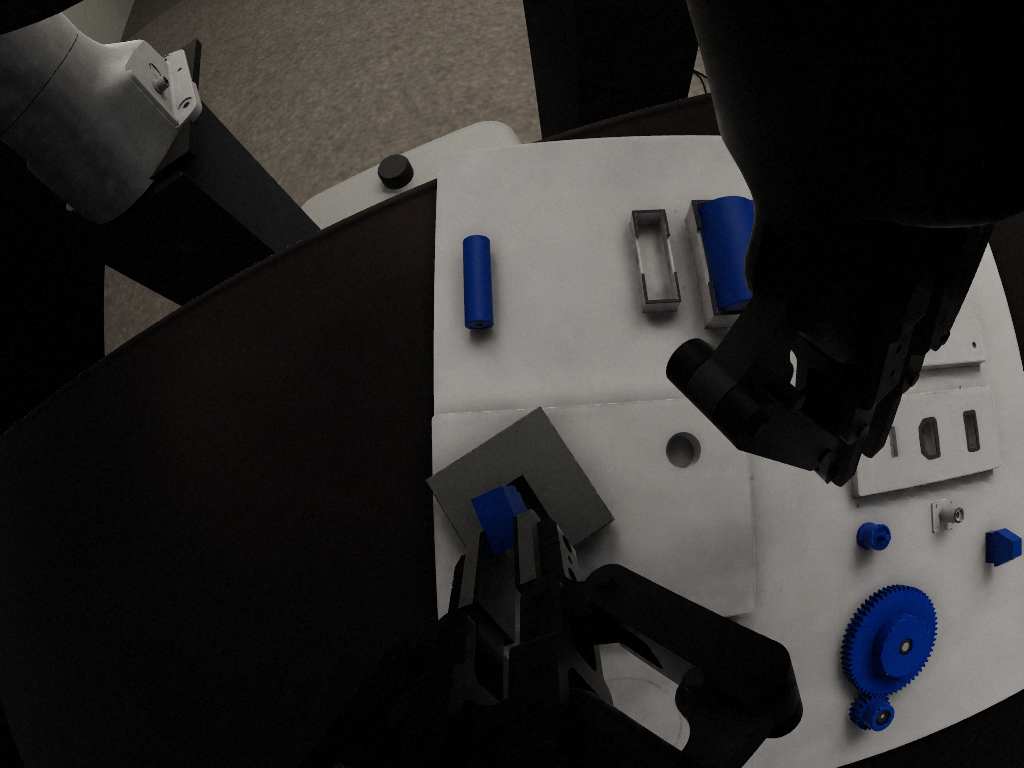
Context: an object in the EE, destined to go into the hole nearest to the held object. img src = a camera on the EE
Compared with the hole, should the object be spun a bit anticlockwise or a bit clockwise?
anticlockwise
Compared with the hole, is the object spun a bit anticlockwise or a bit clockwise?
clockwise
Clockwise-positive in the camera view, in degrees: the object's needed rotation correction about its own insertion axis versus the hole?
-9°
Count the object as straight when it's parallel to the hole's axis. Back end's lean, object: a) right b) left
b
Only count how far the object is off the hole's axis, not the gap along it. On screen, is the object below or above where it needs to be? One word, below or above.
below
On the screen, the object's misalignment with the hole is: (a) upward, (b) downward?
(b) downward
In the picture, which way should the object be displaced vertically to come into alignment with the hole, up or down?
Up
